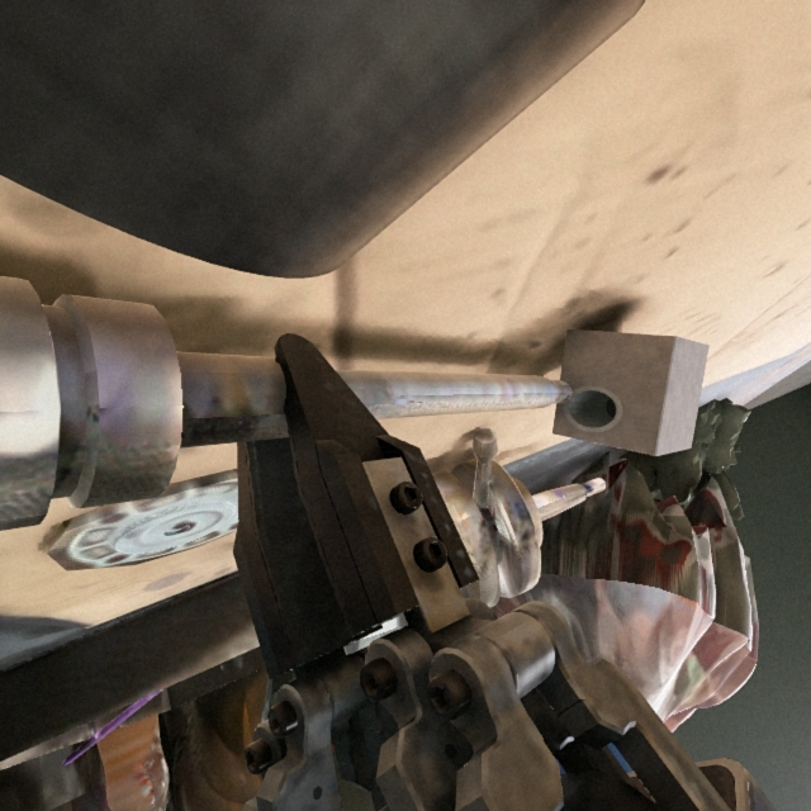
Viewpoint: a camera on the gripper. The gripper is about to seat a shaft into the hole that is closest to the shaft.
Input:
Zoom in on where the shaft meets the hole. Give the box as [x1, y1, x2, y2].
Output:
[450, 300, 640, 490]
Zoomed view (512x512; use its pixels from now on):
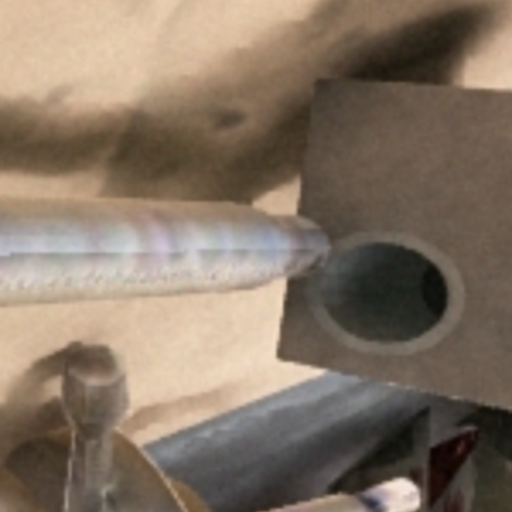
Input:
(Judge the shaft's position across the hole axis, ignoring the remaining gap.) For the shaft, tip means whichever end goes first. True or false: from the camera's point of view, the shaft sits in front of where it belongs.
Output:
False
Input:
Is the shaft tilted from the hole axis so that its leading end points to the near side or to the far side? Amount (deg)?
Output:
far side, 1°
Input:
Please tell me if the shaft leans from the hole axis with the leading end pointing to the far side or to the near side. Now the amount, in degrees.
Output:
far side, 1°
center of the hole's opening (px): (382, 292)
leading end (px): (288, 246)
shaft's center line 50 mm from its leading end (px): (90, 251)
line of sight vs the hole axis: 24°
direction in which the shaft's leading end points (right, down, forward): [0.68, -0.03, 0.74]
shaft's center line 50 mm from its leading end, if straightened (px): (85, 241)
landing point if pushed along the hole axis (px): (300, 246)
